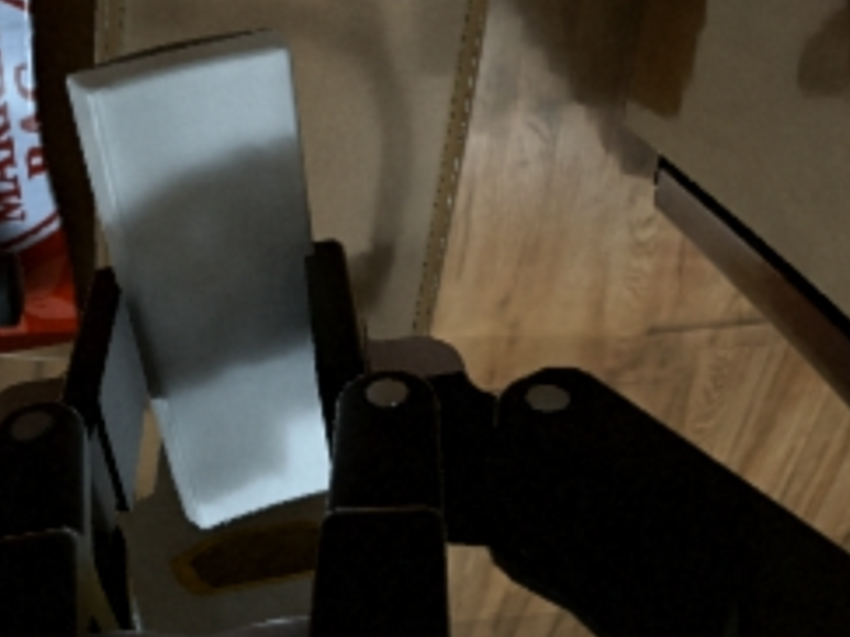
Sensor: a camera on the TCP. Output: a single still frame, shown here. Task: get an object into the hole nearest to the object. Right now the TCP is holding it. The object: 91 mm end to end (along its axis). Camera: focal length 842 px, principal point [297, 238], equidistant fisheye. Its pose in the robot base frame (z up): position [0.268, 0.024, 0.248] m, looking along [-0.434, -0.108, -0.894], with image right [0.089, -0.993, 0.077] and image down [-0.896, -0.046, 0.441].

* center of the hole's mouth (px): [274, 553]
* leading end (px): [264, 498]
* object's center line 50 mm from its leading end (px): [222, 293]
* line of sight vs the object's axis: 41°
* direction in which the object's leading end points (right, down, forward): [0.11, 0.85, 0.52]
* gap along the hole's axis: 17.1 mm
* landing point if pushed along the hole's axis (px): [259, 555]
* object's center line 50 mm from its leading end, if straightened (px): [285, 276]
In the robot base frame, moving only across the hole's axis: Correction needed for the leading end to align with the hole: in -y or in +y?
-y
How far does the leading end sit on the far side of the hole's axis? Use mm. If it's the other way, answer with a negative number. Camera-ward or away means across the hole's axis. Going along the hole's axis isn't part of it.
-1.2
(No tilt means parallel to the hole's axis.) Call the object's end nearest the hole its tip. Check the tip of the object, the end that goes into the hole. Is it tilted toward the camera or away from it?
Away from it
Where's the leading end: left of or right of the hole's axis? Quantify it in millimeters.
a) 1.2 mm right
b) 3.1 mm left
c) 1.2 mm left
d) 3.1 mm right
b
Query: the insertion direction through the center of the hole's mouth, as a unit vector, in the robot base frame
[-1.00, 0.00, 0.00]
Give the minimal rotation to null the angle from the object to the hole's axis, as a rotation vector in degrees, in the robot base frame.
[0, 5, -12]
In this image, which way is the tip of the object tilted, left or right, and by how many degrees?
Right, 11 degrees
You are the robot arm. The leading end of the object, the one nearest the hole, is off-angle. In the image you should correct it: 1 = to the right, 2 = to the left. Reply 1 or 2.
2
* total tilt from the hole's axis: 13°
